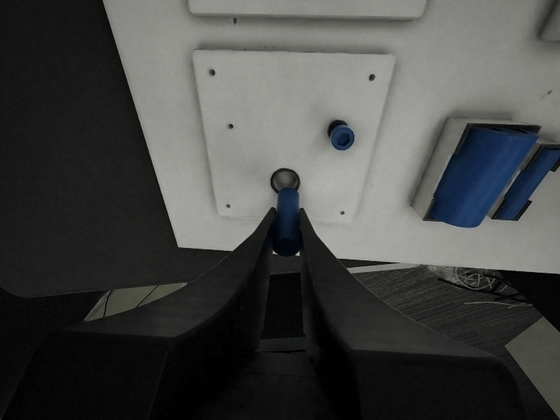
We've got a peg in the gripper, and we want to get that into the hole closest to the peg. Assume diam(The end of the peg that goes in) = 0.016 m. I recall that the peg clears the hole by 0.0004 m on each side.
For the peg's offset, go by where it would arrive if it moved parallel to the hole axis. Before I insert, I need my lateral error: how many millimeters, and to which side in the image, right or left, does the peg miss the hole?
3 mm, right

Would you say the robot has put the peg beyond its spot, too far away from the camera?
Yes

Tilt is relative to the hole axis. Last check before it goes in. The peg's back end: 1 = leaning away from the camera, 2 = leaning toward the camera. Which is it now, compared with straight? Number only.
1

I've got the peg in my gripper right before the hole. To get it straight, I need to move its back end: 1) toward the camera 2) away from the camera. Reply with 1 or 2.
1

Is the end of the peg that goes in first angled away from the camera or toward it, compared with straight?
toward
